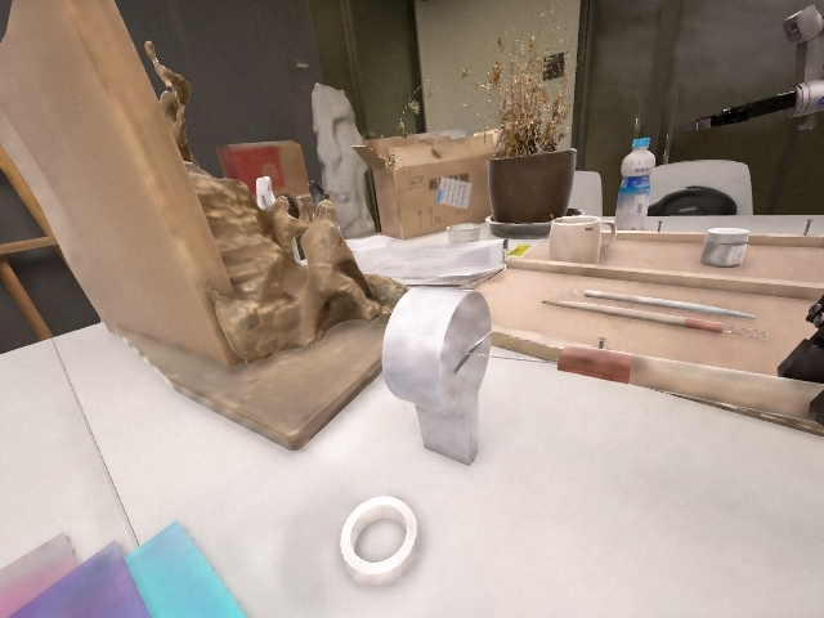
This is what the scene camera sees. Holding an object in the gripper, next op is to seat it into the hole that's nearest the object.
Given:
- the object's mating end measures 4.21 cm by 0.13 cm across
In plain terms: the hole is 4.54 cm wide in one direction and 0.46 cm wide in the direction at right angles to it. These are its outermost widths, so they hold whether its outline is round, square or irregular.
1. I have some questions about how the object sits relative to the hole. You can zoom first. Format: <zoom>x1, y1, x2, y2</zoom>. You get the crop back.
<zoom>280, 70, 780, 570</zoom>
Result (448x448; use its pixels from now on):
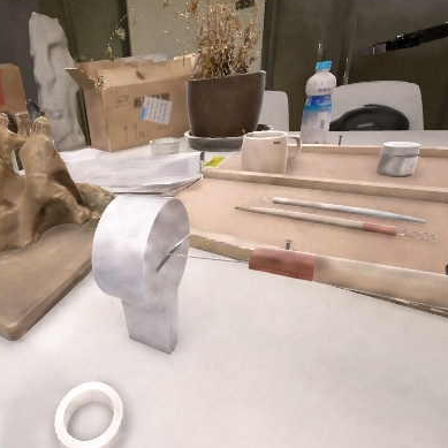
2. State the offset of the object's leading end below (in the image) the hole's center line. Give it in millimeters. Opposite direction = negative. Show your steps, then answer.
Leading end at [177, 243], hole at [170, 254]
Gap along the axis ≈ 5.7 mm
Pushed straight in, it lands at [170, 241]
Its miss has a component of 12.4 px toward the top of the picture
Scale that way ≈ 1.39 px/mm
Offset = 12.4 / 1.39 = 8.9 mm
=> -8.9
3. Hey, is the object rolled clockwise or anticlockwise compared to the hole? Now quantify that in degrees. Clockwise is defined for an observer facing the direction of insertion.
8° clockwise
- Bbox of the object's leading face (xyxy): [165, 233, 188, 254]
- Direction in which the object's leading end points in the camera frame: [-0.83, -0.12, 0.55]
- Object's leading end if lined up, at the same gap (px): [177, 255]
